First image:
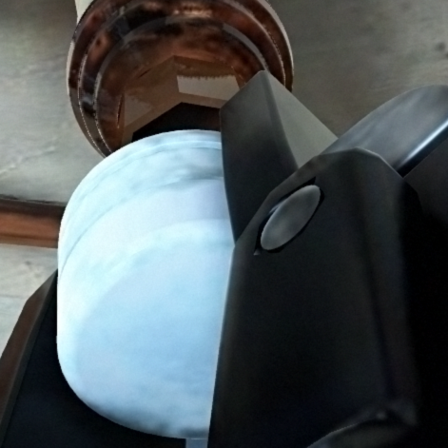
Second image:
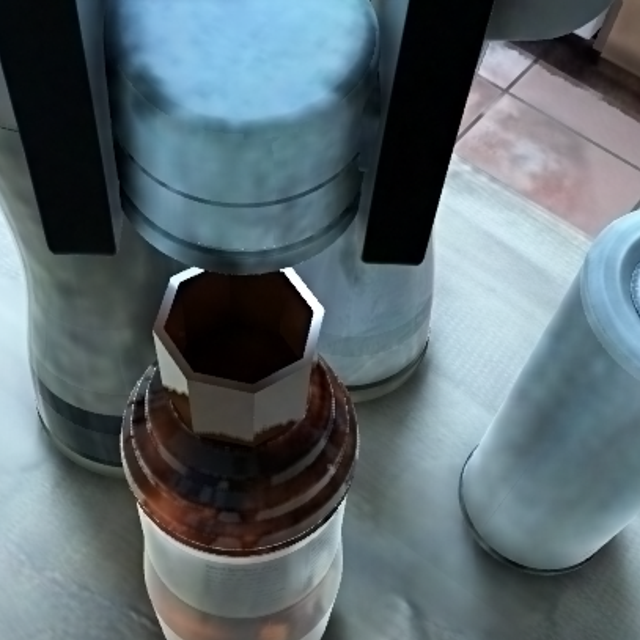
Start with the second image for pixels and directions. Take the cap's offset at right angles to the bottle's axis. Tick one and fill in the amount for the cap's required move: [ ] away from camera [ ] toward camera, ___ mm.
Toward camera, 4 mm
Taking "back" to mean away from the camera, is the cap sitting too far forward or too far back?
too far back
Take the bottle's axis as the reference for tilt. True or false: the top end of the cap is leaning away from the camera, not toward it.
False
